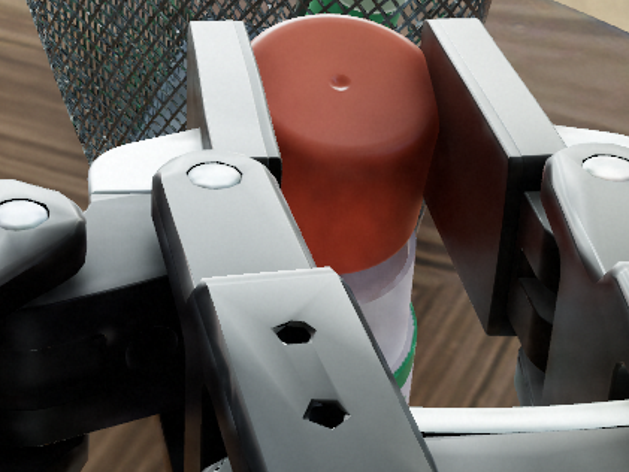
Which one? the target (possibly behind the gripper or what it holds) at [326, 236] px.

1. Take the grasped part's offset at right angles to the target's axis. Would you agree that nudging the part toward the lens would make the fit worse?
No
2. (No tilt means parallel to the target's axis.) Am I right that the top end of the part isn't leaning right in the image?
No
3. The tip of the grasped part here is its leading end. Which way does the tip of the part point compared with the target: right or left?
Left
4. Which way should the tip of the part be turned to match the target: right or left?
Right
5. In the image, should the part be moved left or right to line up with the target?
Right
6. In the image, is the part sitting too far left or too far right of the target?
Left
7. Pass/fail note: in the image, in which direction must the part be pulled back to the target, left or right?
Right
